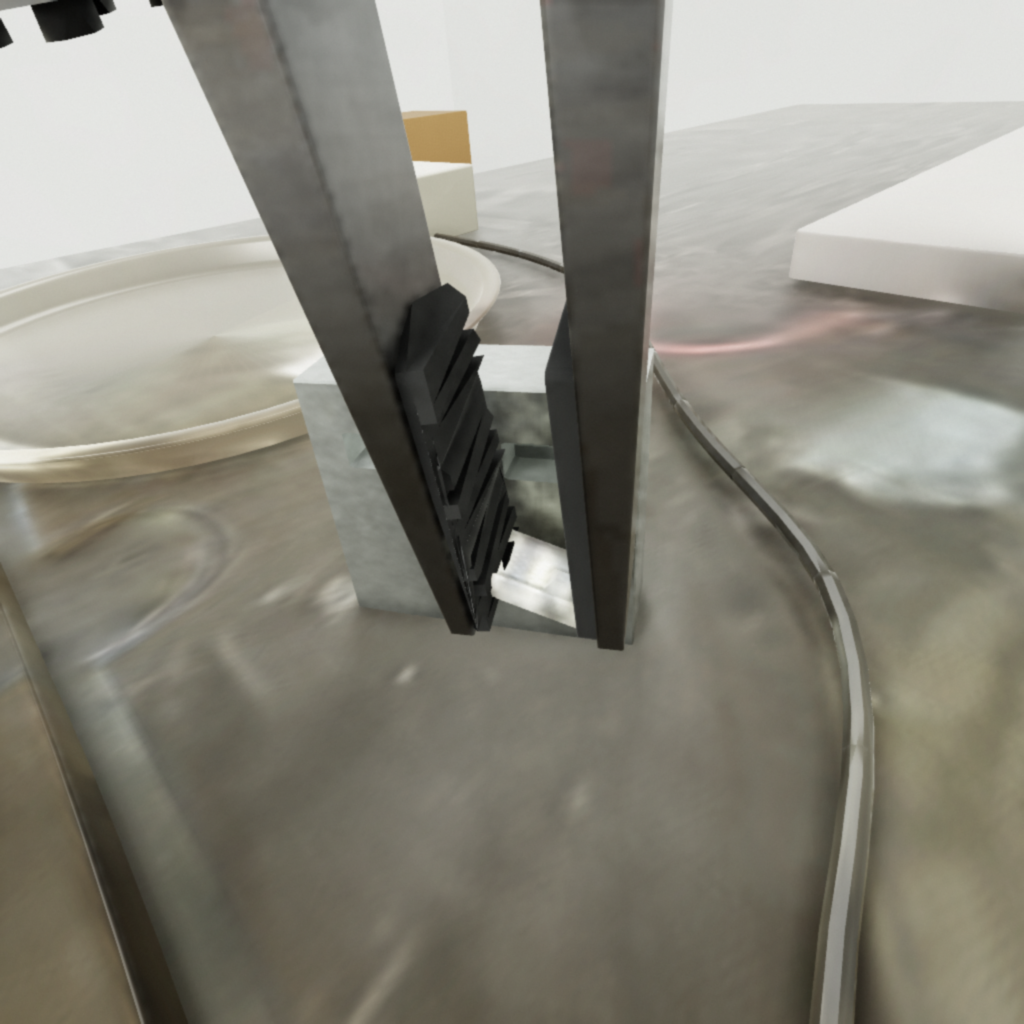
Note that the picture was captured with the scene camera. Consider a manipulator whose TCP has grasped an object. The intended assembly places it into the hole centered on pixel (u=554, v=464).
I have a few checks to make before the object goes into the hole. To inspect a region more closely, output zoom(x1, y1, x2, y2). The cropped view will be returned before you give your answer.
zoom(420, 390, 710, 680)
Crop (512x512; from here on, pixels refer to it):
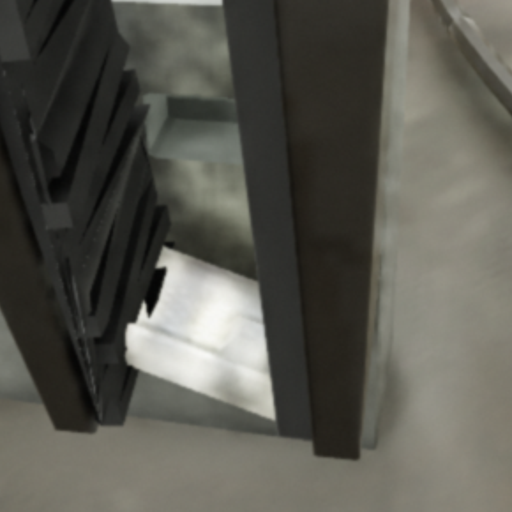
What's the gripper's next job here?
Twist the object 21° counterclockwise, as seen from its tail end. Move the object 4.4 mm left and 10.8 mm toward the camera. Then slide it straight in.
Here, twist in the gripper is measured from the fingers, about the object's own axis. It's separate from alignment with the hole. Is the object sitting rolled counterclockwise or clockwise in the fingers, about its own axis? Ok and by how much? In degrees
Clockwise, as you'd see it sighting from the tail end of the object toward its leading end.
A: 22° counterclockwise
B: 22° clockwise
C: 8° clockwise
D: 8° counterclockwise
B
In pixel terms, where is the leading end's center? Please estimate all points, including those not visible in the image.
(229, 285)
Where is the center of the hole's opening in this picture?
(237, 132)
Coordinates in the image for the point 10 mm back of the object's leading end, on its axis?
(209, 355)
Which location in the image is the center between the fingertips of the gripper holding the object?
(220, 347)
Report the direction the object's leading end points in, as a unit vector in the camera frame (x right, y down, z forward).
[0.23, -0.58, 0.78]
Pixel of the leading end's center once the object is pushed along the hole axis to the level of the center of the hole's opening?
(248, 229)
